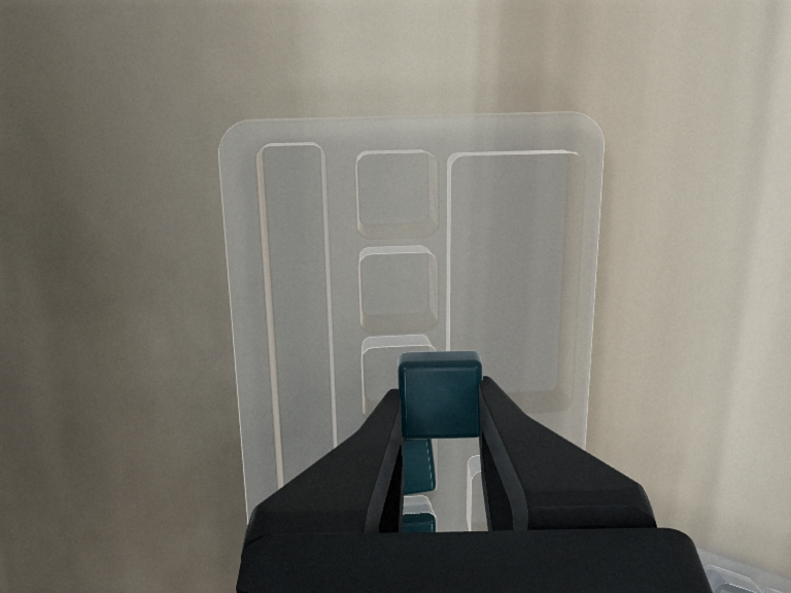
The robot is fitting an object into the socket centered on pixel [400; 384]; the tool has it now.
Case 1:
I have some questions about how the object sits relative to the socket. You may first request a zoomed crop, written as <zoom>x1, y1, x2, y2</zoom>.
<zoom>320, 230, 590, 500</zoom>
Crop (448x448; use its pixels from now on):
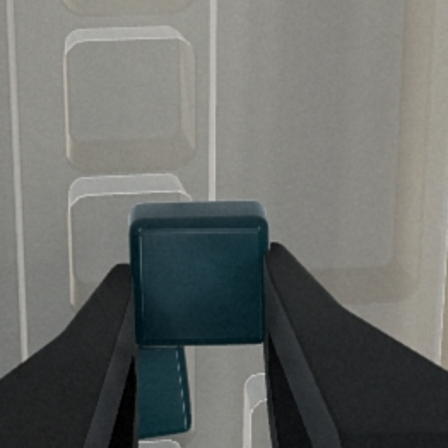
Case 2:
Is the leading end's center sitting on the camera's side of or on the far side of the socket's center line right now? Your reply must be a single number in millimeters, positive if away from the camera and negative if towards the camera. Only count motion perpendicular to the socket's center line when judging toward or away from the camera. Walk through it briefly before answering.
Leading end at (198, 260), socket at (132, 255)
Gap along the axis ≈ 30.2 mm
Pushed straight in, it lands at (172, 188)
Its miss has a component of 52.4 px towards the camera
Scale that way ≈ 5.28 px/mm
Offset = 52.4 / 5.28 = 9.9 mm
=> -9.9
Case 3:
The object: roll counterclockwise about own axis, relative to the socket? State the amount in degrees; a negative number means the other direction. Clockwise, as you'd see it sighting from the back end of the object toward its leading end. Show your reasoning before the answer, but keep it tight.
Across its leading end, its midline runs from (131, 261) to (264, 258)
Matched to the socket, that would run from (131, 260) to (264, 259)
So it's rolled about 1° counterclockwise
=> 1
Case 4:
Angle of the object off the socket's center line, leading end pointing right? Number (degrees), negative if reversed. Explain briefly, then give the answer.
Leading end at (198, 260)
10 mm back along its center line: (200, 287)
If it were straight, that would be at (208, 288)
The difference has a component of 7.3 px left
At about 6.91 px/mm, that's 7.3 / 6.91 = 1.1 mm
Its back end leans asin(1.1 / 10) = 6° that way, so its leading end points right
=> 6
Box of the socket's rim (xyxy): [67, 191, 196, 318]
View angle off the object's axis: 23°
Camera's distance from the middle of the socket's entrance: 24.1 cm
